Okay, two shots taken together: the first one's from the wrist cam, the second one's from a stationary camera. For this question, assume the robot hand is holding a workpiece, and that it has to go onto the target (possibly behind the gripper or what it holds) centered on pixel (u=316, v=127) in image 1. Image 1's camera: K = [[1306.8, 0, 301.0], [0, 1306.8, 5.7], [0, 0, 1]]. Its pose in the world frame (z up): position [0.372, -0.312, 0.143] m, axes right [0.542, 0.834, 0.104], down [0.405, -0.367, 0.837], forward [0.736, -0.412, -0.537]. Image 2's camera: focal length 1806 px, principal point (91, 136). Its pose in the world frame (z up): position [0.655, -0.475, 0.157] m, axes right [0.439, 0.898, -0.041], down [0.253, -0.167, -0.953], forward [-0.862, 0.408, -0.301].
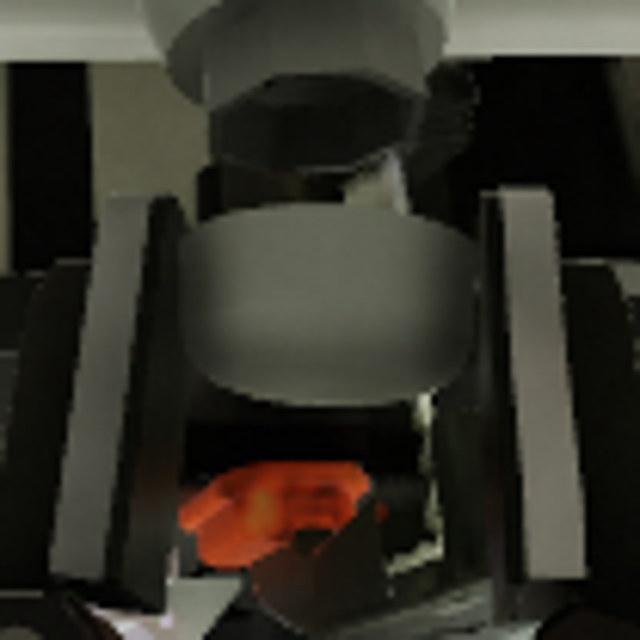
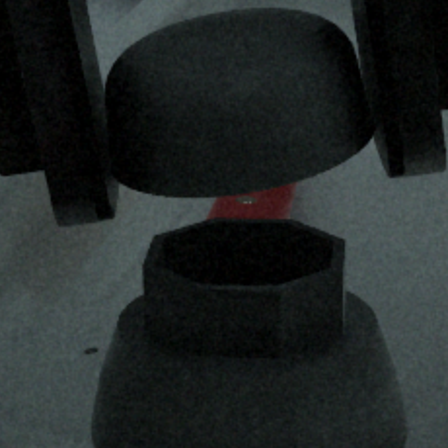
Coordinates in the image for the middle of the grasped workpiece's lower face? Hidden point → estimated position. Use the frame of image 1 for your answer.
(329, 257)

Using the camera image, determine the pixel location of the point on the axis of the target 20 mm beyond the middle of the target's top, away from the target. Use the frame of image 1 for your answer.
(338, 305)

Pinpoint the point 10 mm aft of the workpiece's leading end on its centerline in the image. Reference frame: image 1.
(326, 355)

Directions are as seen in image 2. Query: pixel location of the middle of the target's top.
(245, 252)

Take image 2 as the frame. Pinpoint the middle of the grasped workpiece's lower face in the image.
(240, 142)

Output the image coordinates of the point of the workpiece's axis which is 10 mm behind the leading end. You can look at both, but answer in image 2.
(227, 60)

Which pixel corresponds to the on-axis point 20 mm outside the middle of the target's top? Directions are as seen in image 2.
(242, 90)

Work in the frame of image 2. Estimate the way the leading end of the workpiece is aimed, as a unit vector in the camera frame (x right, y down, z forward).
[0.18, 0.92, 0.34]

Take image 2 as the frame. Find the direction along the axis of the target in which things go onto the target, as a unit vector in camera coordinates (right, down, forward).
[0.04, 0.95, 0.30]

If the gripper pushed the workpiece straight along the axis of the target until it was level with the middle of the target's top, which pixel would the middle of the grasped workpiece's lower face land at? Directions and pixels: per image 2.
(242, 257)

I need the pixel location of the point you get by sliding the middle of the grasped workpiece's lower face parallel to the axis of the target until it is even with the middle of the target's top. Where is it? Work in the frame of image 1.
(313, 134)

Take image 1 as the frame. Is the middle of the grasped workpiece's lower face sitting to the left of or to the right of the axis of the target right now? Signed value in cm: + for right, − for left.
-0.04

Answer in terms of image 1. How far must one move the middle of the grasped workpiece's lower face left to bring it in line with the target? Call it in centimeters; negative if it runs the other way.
-0.04

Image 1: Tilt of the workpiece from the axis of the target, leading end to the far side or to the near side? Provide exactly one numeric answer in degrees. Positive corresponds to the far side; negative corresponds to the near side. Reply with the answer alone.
-3

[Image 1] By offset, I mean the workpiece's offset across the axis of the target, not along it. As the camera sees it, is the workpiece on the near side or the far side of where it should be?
the far side

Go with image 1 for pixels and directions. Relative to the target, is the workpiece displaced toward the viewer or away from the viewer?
Away from the viewer

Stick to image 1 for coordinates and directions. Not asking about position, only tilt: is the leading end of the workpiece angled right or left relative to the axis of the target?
right

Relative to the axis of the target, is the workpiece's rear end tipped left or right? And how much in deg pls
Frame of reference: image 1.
left, 8 degrees

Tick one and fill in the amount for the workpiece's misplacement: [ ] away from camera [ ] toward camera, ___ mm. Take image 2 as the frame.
Toward camera, 1.6 mm

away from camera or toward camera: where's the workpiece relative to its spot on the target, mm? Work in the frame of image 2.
toward camera, 1.6 mm
